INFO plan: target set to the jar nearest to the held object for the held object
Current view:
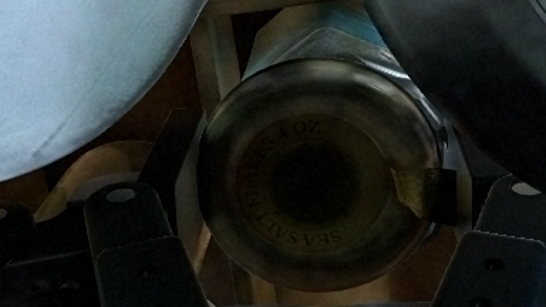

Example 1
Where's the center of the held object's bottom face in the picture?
[319, 171]
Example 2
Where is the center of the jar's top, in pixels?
[353, 179]
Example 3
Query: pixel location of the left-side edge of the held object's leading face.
[196, 172]
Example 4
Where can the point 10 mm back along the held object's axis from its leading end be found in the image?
[318, 194]
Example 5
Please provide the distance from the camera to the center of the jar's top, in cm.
18.2 cm
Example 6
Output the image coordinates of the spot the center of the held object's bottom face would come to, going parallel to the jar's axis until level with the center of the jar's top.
[319, 165]
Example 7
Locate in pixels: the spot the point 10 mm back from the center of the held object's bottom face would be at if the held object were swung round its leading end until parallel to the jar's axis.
[318, 194]
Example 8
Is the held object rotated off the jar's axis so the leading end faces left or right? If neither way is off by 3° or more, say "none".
none
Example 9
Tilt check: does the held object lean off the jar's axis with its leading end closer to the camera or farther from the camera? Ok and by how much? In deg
0°
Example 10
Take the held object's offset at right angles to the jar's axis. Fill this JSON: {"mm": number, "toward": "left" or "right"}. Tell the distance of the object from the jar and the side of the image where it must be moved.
{"mm": 7.2, "toward": "right"}
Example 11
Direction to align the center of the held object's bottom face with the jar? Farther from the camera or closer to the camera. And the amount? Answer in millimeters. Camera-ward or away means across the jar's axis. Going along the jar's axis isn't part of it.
3.3 mm farther
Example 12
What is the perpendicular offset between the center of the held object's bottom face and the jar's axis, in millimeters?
7.9
